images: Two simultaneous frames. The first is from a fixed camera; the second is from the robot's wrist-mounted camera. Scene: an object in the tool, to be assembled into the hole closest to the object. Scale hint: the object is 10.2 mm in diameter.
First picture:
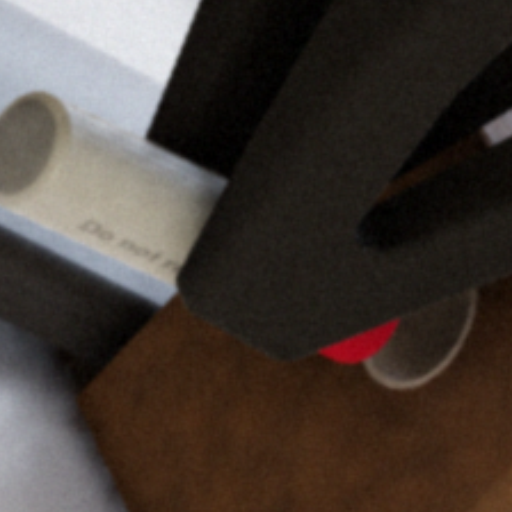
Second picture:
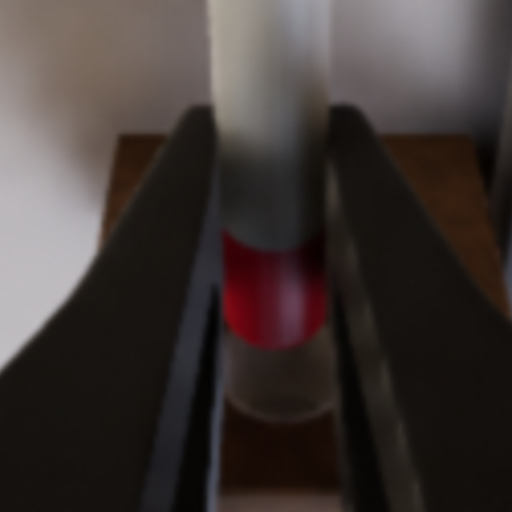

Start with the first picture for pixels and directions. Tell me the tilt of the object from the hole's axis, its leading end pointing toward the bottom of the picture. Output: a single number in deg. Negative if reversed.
0
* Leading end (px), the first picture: (373, 313)
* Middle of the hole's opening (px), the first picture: (417, 313)
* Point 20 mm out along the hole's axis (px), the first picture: (262, 241)
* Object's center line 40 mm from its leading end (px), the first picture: (54, 163)
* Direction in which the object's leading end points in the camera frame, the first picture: [0.65, 0.30, 0.69]
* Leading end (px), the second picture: (275, 318)
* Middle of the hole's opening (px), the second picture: (283, 362)
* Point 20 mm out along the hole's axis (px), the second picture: (281, 216)
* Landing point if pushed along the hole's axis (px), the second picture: (275, 350)
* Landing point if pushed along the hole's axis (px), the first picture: (409, 330)
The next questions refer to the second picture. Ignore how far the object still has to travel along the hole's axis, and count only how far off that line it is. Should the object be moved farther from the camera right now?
No
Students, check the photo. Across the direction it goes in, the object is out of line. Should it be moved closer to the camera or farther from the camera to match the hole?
Closer
